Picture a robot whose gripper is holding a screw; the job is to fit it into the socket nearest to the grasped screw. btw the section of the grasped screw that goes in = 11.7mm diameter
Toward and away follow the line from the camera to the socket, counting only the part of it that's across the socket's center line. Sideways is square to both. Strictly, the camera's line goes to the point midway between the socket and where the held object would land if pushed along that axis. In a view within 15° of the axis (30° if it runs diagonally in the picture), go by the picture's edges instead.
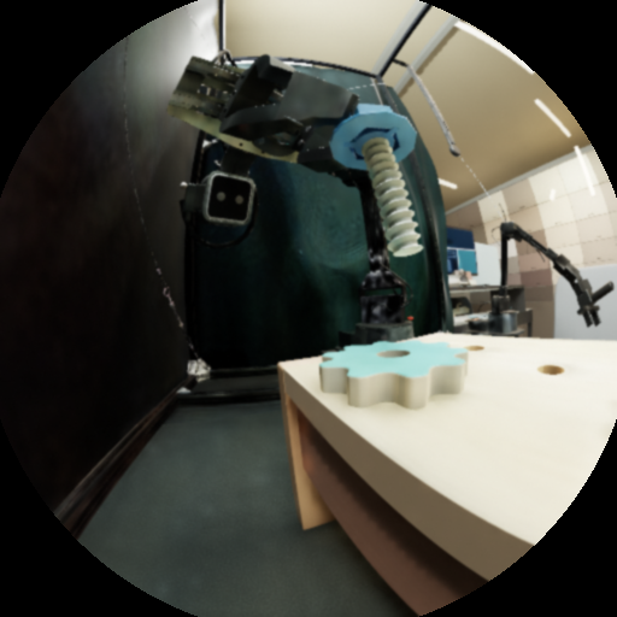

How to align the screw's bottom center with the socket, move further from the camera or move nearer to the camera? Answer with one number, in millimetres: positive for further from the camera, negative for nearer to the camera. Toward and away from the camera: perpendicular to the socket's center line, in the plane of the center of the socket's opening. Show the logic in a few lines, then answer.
Bottom at (408, 253), socket at (393, 353)
Gap along the axis ≈ 32.9 mm
Pushed straight in, it lands at (415, 356)
Its miss has a component of 3.7 px nearer to the camera
Scale that way ≈ 0.68 px/mm
Offset = 3.7 / 0.68 = 5.4 mm
=> 5.4

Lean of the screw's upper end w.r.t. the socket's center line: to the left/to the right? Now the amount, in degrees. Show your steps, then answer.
Bottom at (408, 253)
50 mm back along its center line: (373, 137)
If it were straight, that would be at (381, 133)
The difference has a component of 8.7 px to the left
At about 2.48 px/mm, that's 8.7 / 2.48 = 3.5 mm
Its upper end leans asin(3.5 / 50) = 4° that way, so its bottom points to the right
=> left, 4 degrees
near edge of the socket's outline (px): (392, 357)
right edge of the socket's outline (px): (410, 352)
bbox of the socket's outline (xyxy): [376, 349, 410, 357]
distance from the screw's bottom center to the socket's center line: 9.4 mm
